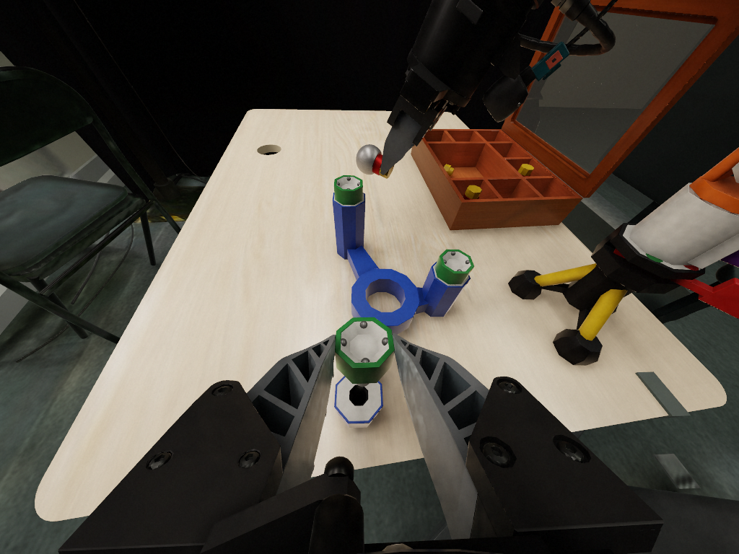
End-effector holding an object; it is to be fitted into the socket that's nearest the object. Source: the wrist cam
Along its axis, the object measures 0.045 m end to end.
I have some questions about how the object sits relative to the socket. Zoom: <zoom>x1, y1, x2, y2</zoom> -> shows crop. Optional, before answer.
<zoom>320, 330, 420, 430</zoom>
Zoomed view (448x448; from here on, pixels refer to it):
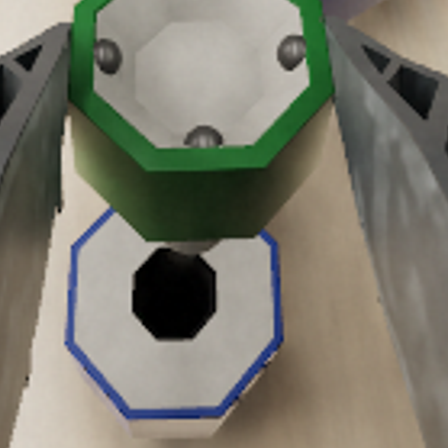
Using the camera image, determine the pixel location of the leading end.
(191, 222)
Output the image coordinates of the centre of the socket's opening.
(174, 292)
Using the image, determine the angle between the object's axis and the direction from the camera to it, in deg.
24°
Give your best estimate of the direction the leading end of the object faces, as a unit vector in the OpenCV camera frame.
[-0.04, 0.75, 0.66]
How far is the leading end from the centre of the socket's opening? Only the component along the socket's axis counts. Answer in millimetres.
Hard to tell when looking along the axis: roughly 21 to 41 mm. A side view would settle it.
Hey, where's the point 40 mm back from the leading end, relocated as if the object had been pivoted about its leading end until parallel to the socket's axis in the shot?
(200, 136)
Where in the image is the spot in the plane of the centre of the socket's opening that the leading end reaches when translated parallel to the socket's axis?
(186, 268)
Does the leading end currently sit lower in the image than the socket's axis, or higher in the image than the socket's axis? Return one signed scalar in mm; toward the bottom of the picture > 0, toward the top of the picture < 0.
-4
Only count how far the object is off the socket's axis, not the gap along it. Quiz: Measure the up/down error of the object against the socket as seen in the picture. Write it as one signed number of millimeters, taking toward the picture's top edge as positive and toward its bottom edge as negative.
+4 mm
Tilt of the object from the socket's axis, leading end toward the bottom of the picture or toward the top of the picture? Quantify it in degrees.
Down, 12°
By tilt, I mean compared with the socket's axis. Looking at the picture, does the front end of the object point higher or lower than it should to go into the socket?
lower
